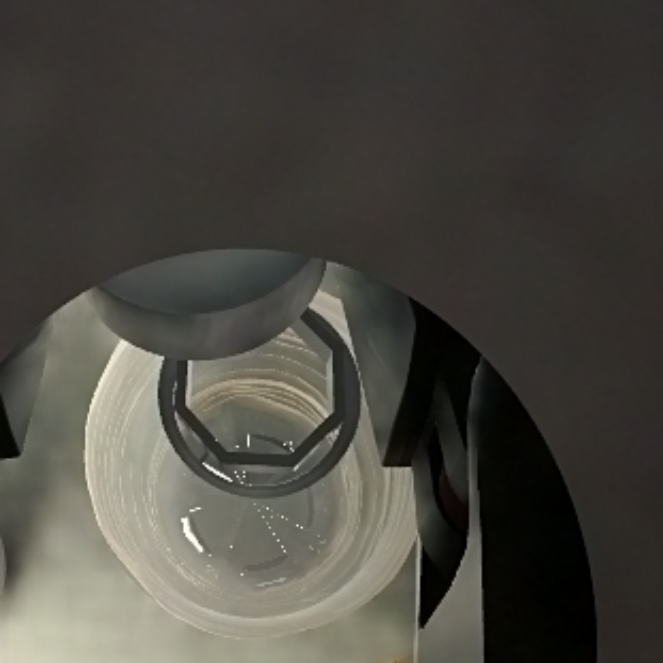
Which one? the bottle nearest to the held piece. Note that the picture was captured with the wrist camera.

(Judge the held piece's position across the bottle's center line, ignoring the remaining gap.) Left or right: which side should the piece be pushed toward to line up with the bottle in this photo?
right

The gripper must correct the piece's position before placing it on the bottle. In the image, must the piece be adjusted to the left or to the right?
To the right

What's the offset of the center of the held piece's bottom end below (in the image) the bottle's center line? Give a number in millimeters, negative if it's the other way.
-10.9

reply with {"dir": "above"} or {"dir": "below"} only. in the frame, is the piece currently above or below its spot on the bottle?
{"dir": "above"}

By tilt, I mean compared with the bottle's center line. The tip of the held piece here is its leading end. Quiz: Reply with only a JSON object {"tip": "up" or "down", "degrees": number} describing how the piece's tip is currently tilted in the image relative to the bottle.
{"tip": "down", "degrees": 8}

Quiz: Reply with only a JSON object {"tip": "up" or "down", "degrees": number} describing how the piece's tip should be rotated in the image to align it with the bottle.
{"tip": "up", "degrees": 8}

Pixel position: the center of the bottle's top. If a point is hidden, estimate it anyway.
(259, 377)

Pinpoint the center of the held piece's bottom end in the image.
(200, 241)

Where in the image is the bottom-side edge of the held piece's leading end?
(199, 361)

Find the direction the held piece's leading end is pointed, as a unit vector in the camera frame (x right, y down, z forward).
[0.07, 0.55, 0.84]

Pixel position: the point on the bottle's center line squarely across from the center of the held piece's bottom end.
(262, 338)

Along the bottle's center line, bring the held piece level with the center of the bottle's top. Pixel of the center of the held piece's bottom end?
(207, 294)
